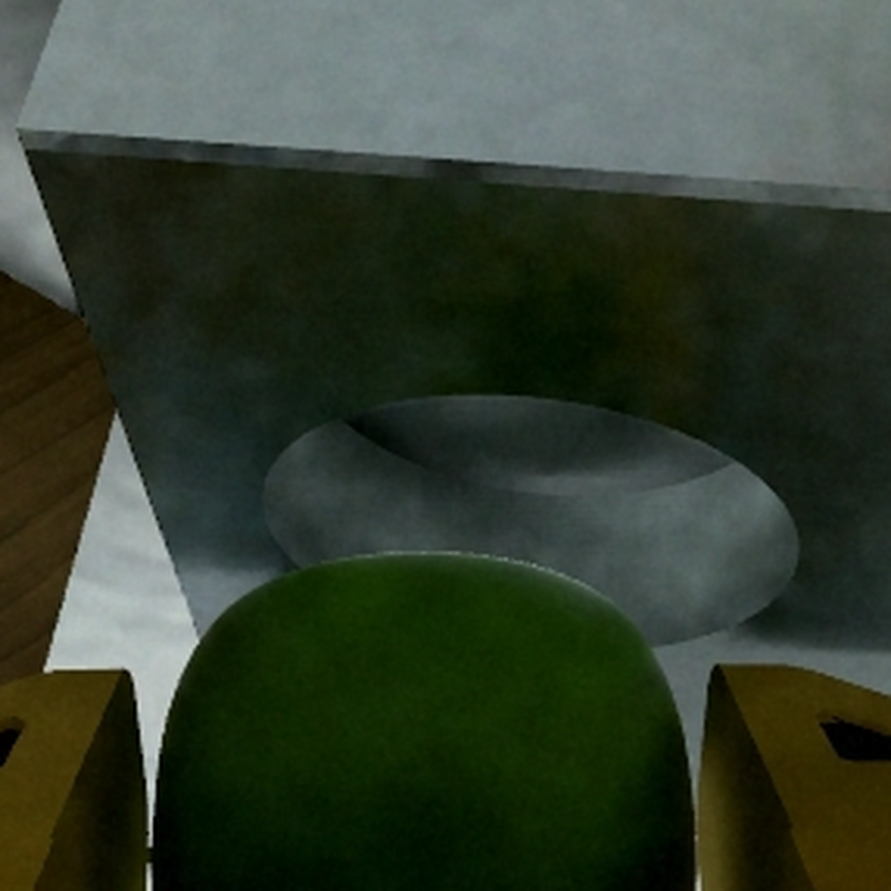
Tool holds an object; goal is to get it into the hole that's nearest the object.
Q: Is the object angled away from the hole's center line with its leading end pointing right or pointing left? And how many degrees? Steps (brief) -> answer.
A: Leading end at [422, 642]
10 mm back along its center line: [423, 817]
If it were straight, that would be at [398, 815]
The difference has a component of 24.7 px right
At about 18.7 px/mm, that's 24.7 / 18.7 = 1.3 mm
Its tail end leans asin(1.3 / 10) = 7° that way, so its leading end points left
So: 7° left
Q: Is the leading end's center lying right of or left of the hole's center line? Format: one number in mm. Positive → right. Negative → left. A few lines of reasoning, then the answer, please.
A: Leading end at [422, 642], hole at [525, 539]
Gap along the axis ≈ 6.9 mm
Pushed straight in, it lands at [437, 534]
Its miss has a component of 87.9 px left
Scale that way ≈ 16.95 px/mm
Offset = 87.9 / 16.95 = 5.2 mm
So: -5.2
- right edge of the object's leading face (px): [645, 644]
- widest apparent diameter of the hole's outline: 540 px
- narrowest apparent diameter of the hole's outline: 251 px
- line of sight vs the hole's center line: 63°
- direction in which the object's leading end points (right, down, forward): [0.00, -0.81, 0.58]
